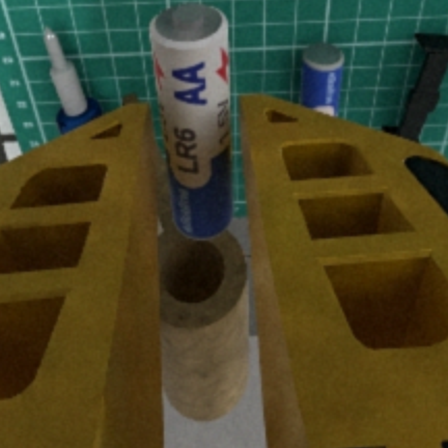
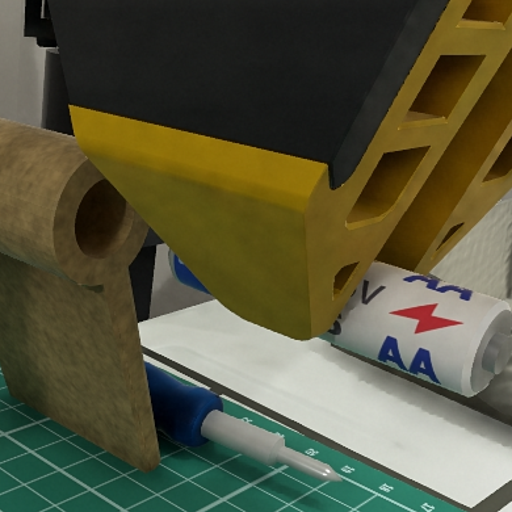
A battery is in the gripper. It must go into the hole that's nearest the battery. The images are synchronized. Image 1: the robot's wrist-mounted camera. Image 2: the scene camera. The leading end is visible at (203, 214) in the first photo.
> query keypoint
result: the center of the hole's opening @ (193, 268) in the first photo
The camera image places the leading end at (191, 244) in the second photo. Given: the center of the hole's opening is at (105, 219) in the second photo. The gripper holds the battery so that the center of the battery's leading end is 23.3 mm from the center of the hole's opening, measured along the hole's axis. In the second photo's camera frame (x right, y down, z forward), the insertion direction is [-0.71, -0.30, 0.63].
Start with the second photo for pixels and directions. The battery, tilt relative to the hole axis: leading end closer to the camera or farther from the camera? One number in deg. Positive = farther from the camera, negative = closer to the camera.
+0.1
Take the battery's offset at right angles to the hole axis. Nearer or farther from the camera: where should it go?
farther
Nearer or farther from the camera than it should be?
nearer
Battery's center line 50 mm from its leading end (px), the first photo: (188, 17)
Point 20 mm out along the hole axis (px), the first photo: (187, 217)
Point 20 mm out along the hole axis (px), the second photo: (189, 246)
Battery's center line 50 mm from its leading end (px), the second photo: (497, 353)
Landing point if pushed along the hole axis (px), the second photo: (91, 211)
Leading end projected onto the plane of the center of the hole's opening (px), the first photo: (209, 275)
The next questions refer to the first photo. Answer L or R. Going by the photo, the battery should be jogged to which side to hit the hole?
L
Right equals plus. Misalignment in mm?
3.5 mm
